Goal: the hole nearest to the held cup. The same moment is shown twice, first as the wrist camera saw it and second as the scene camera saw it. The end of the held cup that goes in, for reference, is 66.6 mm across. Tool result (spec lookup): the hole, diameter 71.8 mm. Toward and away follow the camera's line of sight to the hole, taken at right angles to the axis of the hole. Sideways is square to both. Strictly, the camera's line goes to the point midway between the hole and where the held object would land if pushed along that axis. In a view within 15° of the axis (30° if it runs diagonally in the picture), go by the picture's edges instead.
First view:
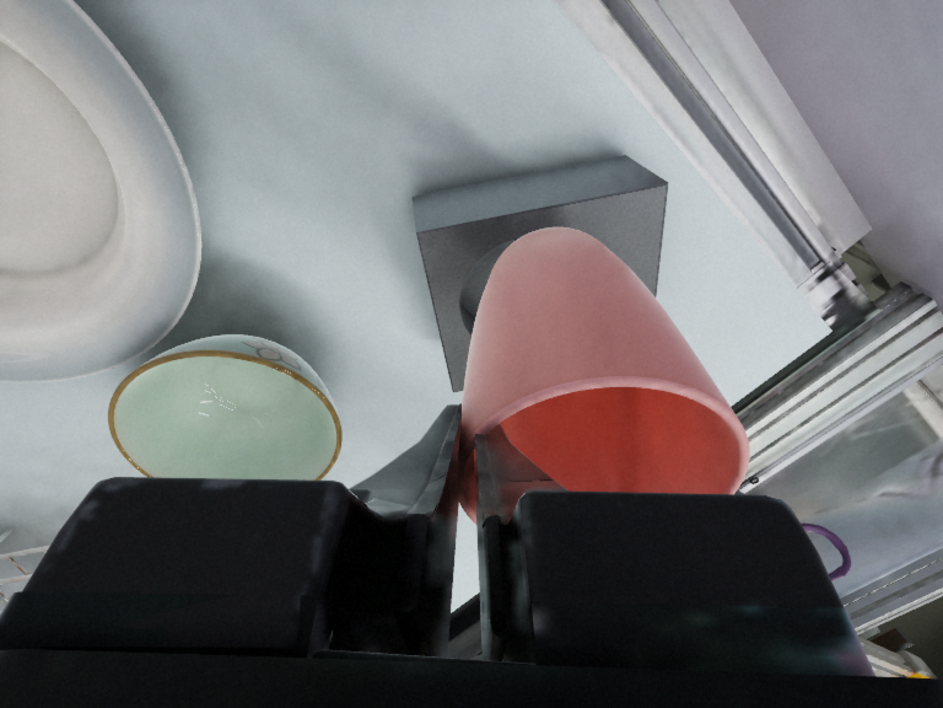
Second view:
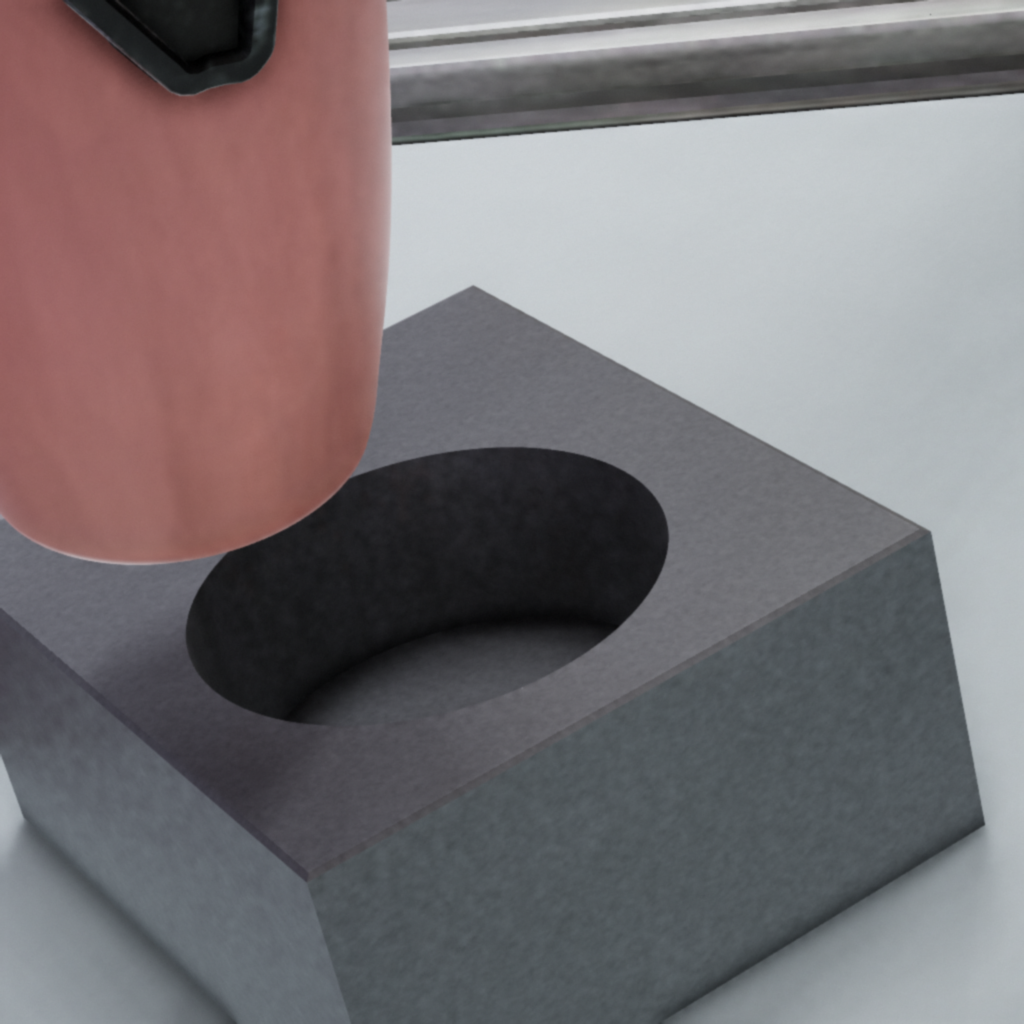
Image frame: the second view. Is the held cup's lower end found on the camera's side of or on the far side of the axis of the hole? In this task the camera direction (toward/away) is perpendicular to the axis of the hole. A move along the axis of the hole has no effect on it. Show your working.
The second view: leading end at (180, 450), hole at (425, 578)
The first view: leading end at (550, 282), hole at (525, 300)
Let g be the gap along the axis, d the offset away from the second view's camera, and s the offset to the right in the second view
s ≈ -28.2 mm
In the second view it looks 26.1 mm out along the axis: 0.86 g + 0.51 d + 0.02 s = 26.1
In the first view it looks 13.3 mm across the axis (right is positive): 0.79 d - 0.62 s = 13.3
Solving: g = 34.1 mm, d = -5.3 mm
=> Camera's side

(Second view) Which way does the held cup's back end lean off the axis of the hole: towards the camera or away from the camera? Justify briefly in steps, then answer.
If it were straight, the held cup would be seen about 62° from end-on
It's seen about 55° from end-on
Its back end leans 62 - 55 = 7° towards the camera, so its leading end points away from the camera
=> Towards

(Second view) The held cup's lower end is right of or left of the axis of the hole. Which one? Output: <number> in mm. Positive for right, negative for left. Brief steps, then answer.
Leading end at (180, 450), hole at (425, 578)
Gap along the axis ≈ 34.0 mm
Pushed straight in, it lands at (242, 651)
Its miss has a component of 196.0 px left
Scale that way ≈ 6.95 px/mm
Offset = 196.0 / 6.95 = 28.2 mm
=> -28.2

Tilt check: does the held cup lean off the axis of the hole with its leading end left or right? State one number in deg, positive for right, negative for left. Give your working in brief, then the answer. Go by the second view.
Leading end at (180, 450)
50 mm back along its center line: (116, 141)
If it were straight, that would be at (78, 126)
The difference has a component of 33.2 px right
At about 7.72 px/mm, that's 33.2 / 7.72 = 4.3 mm
Its back end leans asin(4.3 / 50) = 5° that way, so its leading end points left
=> -5

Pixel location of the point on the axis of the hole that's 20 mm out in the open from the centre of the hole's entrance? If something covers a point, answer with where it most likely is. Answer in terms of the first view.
(534, 320)

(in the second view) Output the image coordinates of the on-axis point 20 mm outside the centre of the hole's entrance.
(393, 462)

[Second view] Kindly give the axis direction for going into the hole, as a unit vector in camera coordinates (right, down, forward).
[0.22, 0.84, 0.50]

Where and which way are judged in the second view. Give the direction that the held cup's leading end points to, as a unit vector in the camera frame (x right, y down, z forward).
[0.10, 0.79, 0.61]

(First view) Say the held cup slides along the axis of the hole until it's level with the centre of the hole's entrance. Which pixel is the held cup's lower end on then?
(532, 250)

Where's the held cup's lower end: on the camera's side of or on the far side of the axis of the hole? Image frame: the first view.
Camera's side
